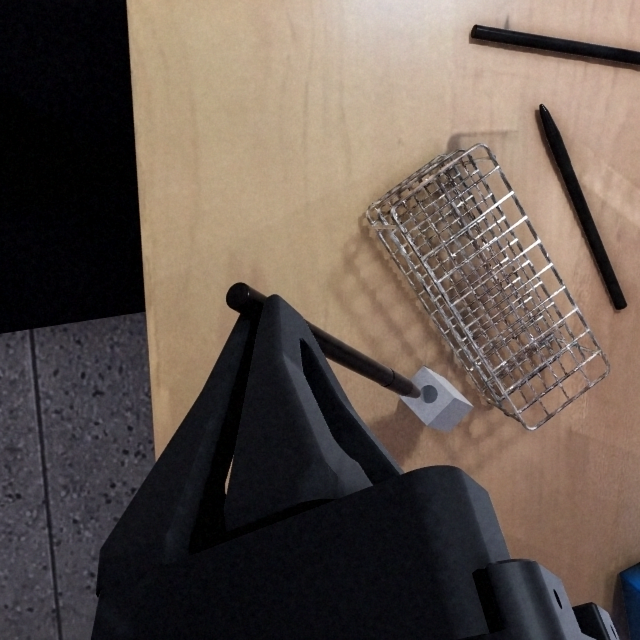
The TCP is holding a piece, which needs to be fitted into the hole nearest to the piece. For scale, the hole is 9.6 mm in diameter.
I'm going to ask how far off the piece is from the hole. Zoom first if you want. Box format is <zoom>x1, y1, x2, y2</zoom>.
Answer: <zoom>370, 330, 470, 430</zoom>
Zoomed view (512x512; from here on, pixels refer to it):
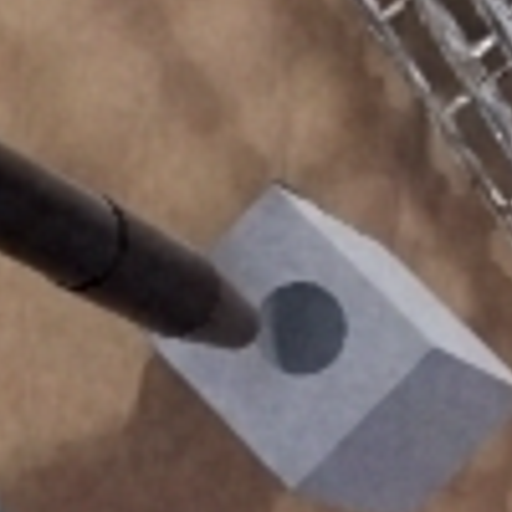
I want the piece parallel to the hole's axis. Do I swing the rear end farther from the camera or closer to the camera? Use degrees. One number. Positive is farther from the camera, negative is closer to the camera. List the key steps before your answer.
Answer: If it were straight, the piece would be seen about 19° from end-on
It's seen about 22° from end-on
Its rear end leans 22 - 19 = 3° farther from the camera, so its leading end points closer to the camera
Answer: -3
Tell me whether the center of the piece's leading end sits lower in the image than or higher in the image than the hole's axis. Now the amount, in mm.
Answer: 2.2 mm lower
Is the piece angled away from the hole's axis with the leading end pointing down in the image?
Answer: yes
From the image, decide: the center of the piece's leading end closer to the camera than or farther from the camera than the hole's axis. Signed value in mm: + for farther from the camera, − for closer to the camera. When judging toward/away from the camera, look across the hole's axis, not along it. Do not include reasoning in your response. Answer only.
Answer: -4.9
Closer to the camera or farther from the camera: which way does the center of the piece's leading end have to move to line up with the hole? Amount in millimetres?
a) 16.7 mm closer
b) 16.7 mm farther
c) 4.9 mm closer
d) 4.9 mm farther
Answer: d
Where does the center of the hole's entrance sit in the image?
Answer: (299, 328)
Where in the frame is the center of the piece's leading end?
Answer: (251, 333)
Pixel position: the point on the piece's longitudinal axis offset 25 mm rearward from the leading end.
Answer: (153, 278)
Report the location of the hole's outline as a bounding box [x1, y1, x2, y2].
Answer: [253, 281, 346, 376]
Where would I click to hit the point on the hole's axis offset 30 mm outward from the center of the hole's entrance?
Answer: (205, 286)
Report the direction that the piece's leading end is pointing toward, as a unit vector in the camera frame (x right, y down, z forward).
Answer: [0.48, 0.29, 0.83]
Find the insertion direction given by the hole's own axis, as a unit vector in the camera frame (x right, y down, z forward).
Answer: [0.45, 0.24, 0.86]
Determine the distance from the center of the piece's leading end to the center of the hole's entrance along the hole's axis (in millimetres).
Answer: 27.5
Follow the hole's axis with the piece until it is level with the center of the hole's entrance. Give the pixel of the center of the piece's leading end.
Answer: (335, 368)
